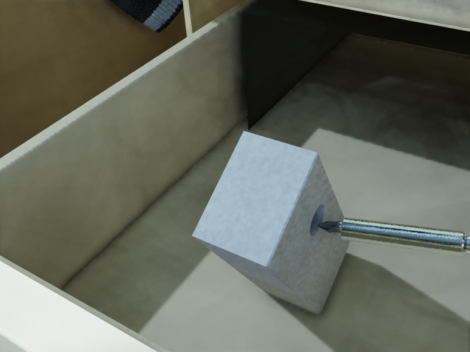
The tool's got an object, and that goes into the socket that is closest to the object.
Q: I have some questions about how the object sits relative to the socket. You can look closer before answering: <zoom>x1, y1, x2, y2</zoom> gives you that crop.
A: <zoom>290, 150, 410, 270</zoom>
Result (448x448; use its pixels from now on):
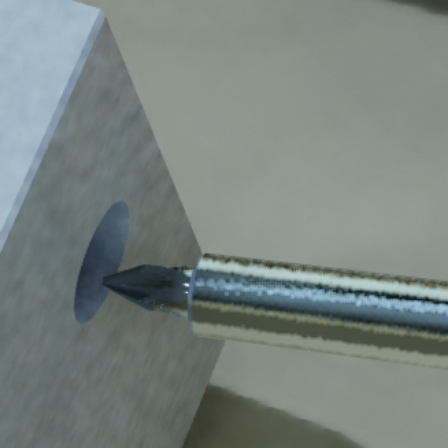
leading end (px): x=103, y=282
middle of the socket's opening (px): x=102, y=262
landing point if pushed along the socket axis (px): x=101, y=281
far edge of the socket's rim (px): x=118, y=268

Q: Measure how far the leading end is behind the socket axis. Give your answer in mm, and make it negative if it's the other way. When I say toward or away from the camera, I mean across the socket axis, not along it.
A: 2.1

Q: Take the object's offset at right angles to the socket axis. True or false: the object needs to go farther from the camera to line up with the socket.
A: False
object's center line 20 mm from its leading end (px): x=277, y=304

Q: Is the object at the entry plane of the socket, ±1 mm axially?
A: yes

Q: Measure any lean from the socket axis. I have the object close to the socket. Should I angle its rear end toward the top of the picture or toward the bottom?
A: Bottom

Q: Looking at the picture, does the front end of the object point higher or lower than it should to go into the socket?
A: lower
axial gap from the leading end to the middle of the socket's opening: 0.3 mm
